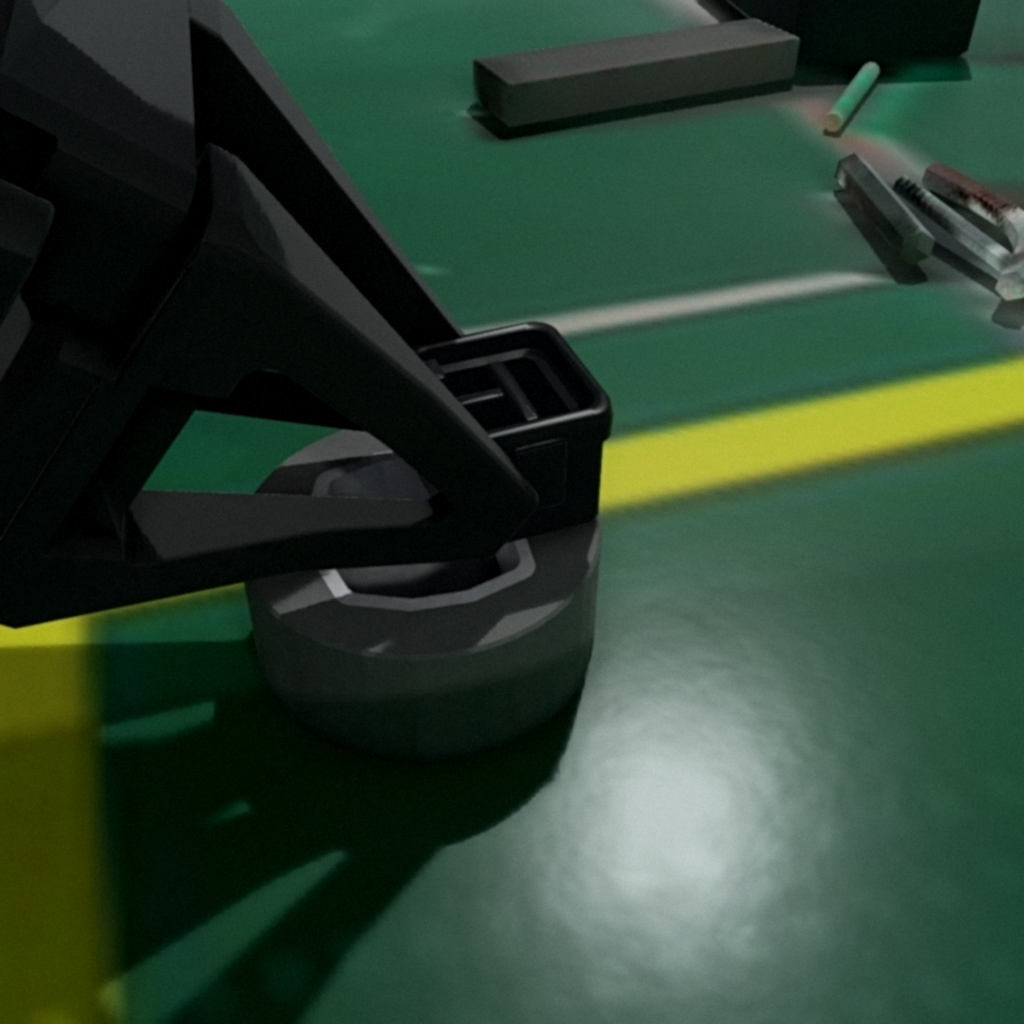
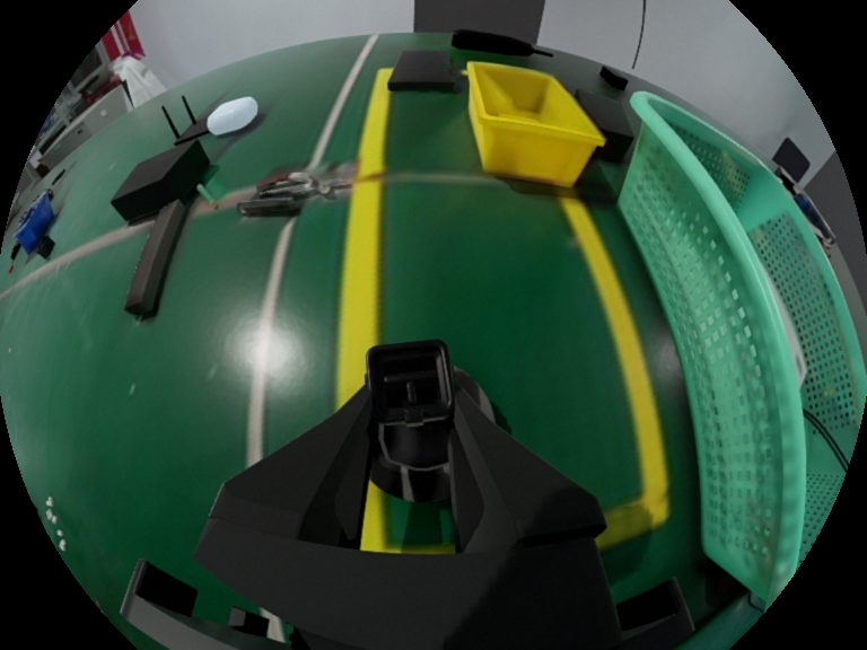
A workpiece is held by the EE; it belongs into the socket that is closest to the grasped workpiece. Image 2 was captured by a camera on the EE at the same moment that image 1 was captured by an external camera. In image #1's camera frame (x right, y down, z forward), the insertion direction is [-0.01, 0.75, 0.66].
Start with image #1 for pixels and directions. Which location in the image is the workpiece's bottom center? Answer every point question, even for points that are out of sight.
[503, 490]

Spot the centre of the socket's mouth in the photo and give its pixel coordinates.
[421, 522]

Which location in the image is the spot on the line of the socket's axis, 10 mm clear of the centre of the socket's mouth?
[418, 476]

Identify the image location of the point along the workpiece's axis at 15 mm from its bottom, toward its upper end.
[503, 420]

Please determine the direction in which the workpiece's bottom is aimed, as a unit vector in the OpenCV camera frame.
[-0.01, 0.76, 0.65]

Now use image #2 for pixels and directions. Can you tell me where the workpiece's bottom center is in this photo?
[412, 392]

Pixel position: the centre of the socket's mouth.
[422, 429]

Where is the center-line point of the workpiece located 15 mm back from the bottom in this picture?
[410, 384]

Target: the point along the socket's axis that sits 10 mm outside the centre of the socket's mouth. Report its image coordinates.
[422, 427]

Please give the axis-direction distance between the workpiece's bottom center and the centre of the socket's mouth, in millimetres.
0.4

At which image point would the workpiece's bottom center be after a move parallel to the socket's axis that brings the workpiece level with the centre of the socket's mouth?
[412, 392]

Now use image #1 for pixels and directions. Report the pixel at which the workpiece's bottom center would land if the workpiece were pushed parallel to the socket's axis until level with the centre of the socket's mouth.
[503, 492]

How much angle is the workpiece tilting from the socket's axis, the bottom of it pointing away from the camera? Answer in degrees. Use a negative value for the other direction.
-0.9

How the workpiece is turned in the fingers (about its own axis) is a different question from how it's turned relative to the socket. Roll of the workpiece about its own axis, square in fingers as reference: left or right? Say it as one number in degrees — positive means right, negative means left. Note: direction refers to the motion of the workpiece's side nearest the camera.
9.0

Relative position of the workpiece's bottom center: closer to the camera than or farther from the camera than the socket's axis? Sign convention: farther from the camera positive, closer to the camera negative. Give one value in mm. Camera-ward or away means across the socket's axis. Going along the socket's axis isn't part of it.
7.4

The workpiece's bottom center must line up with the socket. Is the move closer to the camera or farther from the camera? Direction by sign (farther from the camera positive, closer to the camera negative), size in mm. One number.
-7.4

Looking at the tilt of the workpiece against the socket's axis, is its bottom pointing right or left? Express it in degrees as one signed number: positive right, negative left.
0.2

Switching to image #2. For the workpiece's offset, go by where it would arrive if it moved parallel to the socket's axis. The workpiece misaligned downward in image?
No

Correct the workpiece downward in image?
Yes
